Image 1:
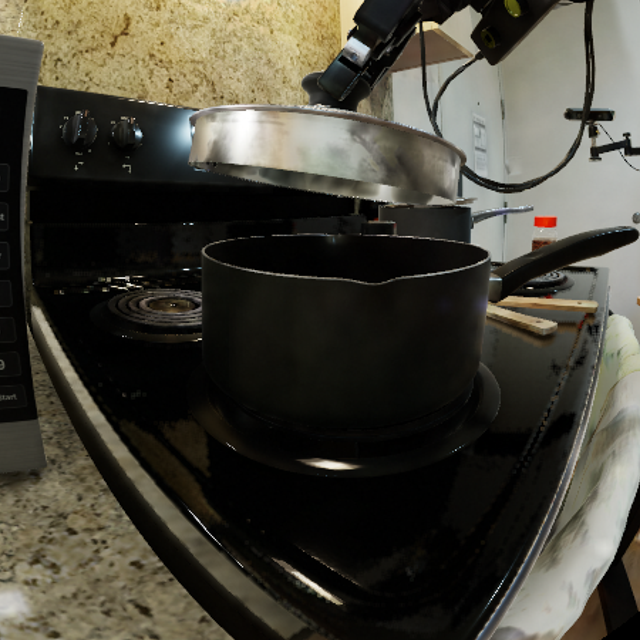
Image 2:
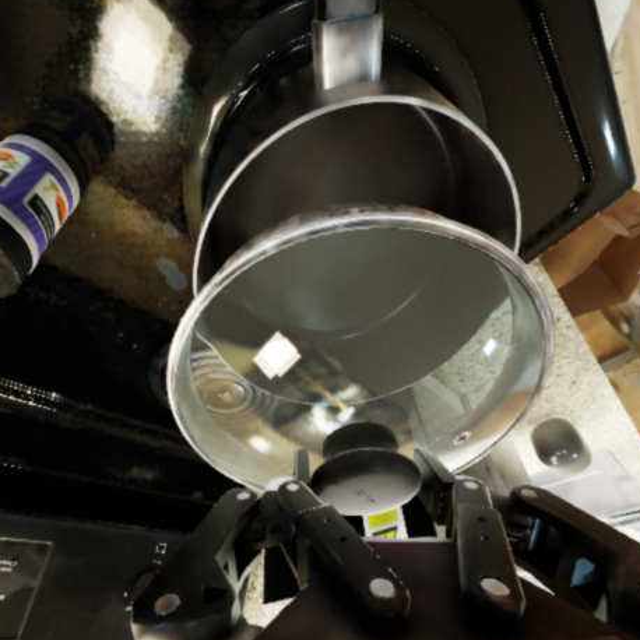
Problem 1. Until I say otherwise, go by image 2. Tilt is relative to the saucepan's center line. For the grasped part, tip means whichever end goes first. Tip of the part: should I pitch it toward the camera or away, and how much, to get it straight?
Toward, 8.5°
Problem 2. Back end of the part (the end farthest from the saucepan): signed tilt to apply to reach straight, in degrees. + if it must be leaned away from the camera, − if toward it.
8.5°
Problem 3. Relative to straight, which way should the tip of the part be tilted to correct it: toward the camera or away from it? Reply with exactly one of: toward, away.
toward
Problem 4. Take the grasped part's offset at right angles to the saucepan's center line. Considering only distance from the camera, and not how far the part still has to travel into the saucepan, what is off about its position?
It is too far from the camera
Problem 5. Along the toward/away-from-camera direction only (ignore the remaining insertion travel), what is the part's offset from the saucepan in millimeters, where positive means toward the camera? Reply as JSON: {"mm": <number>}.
{"mm": -17.5}
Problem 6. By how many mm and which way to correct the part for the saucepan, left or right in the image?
11.9 mm right
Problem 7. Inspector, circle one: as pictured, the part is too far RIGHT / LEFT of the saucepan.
Left
